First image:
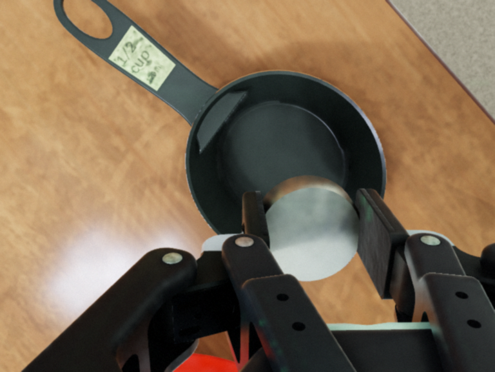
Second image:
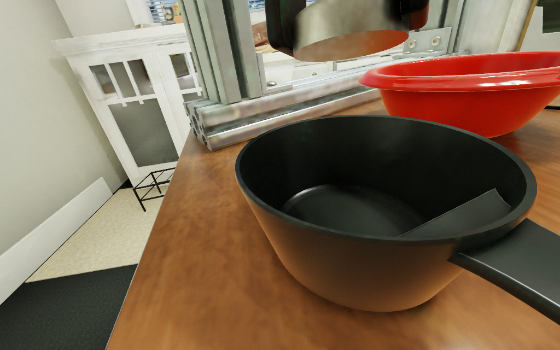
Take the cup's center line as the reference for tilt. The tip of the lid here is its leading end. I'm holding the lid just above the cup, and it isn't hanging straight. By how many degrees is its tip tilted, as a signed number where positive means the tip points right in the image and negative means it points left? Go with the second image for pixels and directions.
2°
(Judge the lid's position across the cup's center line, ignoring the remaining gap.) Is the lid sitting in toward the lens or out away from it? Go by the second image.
out
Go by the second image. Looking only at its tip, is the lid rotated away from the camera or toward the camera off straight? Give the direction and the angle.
Toward the camera, 12°
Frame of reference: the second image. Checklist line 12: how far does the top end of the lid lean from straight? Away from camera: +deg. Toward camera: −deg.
12°
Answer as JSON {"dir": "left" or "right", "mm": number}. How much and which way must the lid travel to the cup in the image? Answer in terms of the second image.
{"dir": "right", "mm": 2.4}
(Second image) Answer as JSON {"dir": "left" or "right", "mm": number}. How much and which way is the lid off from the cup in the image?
{"dir": "left", "mm": 2.4}
